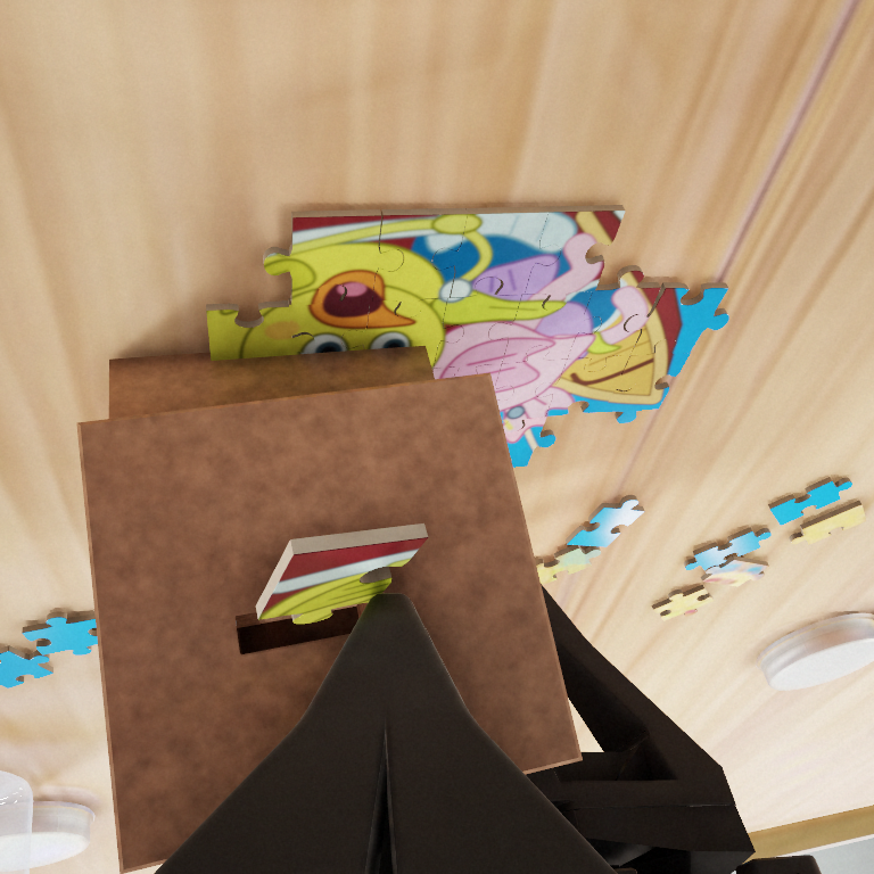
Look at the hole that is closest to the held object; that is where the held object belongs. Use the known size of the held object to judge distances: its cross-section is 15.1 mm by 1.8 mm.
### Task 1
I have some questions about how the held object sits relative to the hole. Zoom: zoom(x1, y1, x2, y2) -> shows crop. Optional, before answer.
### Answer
zoom(170, 460, 440, 730)
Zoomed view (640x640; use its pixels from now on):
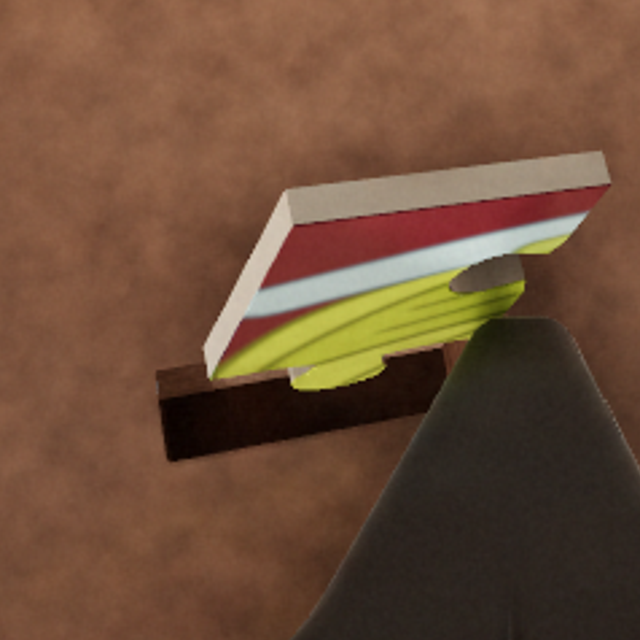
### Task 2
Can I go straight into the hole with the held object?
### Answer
No. Swing the held object's rear end 9° to the left and 12° toward the bottom of the picture, pivoting on its leading end. Then guide it straight in.
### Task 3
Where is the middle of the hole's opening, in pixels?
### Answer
[323, 386]
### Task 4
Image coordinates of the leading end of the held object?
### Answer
[327, 372]
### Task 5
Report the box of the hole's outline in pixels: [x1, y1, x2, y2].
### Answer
[154, 313, 487, 463]
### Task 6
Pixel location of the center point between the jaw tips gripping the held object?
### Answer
[523, 402]
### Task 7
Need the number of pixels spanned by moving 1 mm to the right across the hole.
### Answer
17.5
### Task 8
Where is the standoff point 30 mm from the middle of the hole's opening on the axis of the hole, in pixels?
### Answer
[365, 307]
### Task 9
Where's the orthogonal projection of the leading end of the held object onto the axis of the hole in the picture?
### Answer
[331, 370]
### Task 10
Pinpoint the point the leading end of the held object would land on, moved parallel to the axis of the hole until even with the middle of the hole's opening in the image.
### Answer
[319, 388]
